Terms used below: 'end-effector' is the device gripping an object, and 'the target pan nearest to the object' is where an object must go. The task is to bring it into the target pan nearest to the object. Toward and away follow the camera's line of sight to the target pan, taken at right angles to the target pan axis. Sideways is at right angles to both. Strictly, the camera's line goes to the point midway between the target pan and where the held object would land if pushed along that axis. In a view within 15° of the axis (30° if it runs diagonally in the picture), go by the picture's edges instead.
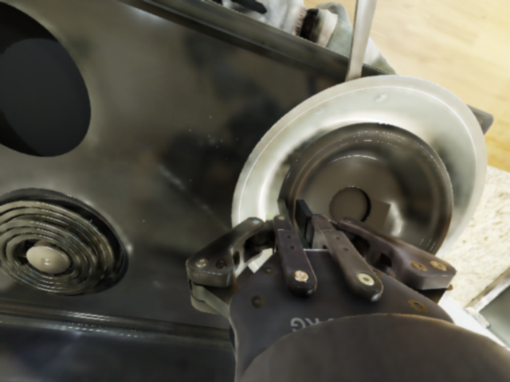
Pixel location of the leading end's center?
(347, 206)
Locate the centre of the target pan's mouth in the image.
(355, 214)
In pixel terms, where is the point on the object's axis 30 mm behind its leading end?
(364, 212)
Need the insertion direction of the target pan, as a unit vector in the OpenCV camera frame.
[-0.04, -0.37, 0.93]
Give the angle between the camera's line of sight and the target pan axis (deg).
43 degrees
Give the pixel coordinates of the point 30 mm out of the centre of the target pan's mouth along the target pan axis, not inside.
(370, 227)
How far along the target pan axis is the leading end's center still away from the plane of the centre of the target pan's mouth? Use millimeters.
8.5 mm
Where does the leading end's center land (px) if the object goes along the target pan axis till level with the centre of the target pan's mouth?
(344, 203)
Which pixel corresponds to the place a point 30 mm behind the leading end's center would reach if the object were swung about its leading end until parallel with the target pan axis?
(363, 219)
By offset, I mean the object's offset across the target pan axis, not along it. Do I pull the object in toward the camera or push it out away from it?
Push it out away from the camera, 24.1 mm.
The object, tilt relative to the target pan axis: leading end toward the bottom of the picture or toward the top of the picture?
Down
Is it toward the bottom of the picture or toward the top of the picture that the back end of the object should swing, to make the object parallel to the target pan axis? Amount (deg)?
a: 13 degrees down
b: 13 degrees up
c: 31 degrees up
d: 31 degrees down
a
